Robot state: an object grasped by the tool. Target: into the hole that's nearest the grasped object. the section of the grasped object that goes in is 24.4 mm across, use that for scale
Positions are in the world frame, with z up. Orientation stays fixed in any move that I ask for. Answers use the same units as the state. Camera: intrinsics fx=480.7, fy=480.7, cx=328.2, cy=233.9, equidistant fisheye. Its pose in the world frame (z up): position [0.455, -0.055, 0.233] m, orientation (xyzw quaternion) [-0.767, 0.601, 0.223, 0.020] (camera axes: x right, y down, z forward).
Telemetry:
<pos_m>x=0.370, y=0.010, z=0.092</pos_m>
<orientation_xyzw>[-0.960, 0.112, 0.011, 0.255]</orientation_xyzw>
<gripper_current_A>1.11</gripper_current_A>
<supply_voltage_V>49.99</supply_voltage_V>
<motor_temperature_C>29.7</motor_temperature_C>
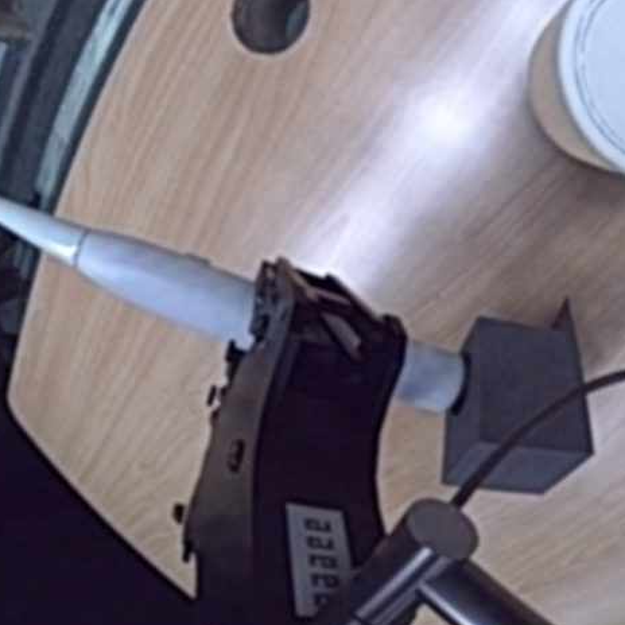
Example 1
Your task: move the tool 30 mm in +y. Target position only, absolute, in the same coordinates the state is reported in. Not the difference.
x=0.370, y=0.040, z=0.092
